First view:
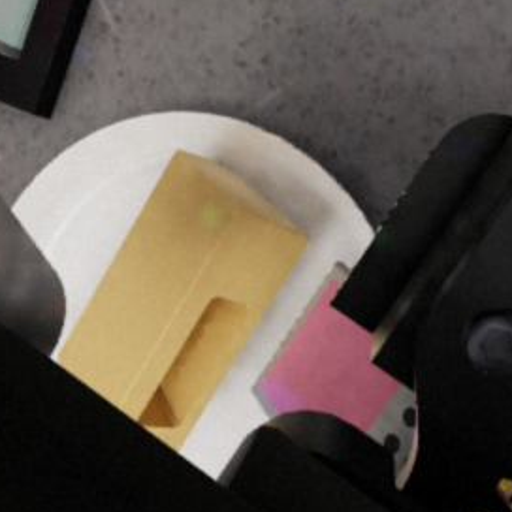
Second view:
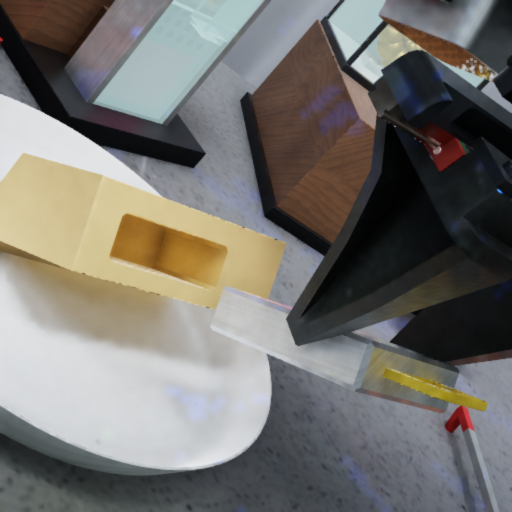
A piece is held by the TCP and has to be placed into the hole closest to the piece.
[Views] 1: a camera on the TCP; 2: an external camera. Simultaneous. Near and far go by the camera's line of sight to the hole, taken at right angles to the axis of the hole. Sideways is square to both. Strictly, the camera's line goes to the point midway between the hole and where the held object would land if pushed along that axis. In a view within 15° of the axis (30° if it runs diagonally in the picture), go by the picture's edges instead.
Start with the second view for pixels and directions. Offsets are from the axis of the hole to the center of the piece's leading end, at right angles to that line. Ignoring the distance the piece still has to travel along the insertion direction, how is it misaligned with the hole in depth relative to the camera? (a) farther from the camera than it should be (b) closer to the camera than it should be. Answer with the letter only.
a
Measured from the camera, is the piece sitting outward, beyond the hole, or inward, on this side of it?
Outward
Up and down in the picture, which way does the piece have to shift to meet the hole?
Up
